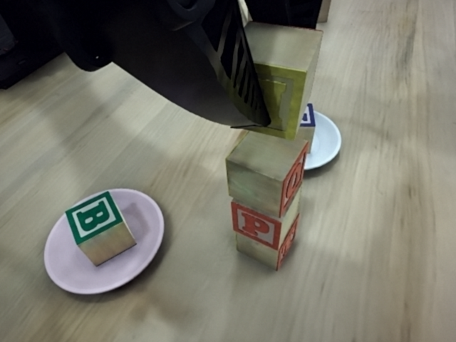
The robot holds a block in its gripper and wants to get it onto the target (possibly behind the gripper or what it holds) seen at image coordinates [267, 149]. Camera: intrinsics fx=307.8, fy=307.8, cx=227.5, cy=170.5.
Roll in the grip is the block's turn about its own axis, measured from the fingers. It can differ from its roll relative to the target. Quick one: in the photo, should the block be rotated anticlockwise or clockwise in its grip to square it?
It should be rotated clockwise in its grip.

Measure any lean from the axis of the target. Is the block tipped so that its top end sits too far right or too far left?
right

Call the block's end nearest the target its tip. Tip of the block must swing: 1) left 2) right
2

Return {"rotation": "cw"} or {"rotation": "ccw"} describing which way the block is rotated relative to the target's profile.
{"rotation": "ccw"}

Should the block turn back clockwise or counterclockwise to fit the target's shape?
clockwise

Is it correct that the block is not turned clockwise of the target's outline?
Yes
